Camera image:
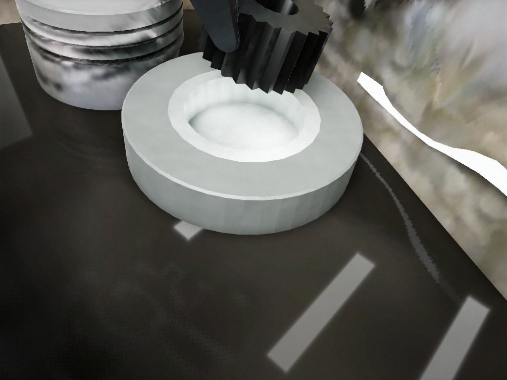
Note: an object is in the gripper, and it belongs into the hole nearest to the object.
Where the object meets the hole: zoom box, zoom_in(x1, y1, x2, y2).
zoom_in(60, 0, 320, 260)
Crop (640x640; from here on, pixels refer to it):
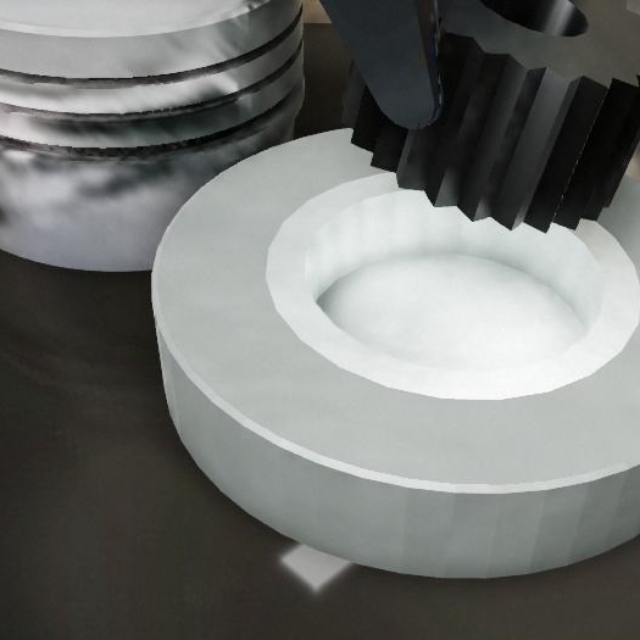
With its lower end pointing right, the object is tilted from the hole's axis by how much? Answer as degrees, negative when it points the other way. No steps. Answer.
-12
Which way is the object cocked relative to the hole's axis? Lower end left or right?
left
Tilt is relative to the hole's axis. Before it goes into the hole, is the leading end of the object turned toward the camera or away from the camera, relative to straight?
toward
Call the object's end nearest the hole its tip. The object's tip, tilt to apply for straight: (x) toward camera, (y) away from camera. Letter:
y
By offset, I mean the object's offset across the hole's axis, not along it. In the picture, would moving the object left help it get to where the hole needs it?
Yes
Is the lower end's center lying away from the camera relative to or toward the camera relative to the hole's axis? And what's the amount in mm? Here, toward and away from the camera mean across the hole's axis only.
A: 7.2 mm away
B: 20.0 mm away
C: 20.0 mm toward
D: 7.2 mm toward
A
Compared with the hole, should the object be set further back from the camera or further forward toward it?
Further forward
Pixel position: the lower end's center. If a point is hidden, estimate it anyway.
(479, 147)
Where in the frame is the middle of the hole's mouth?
(456, 271)
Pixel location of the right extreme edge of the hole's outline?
(605, 289)
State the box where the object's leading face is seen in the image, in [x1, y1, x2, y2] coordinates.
[340, 73, 611, 234]
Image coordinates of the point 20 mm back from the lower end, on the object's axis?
(528, 8)
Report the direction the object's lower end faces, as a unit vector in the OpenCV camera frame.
[-0.31, 0.68, 0.66]
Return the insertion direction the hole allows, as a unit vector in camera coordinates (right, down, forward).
[-0.11, 0.68, 0.72]
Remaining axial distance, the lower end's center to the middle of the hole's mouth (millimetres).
15.9 mm
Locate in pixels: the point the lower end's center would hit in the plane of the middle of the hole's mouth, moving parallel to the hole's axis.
(467, 243)
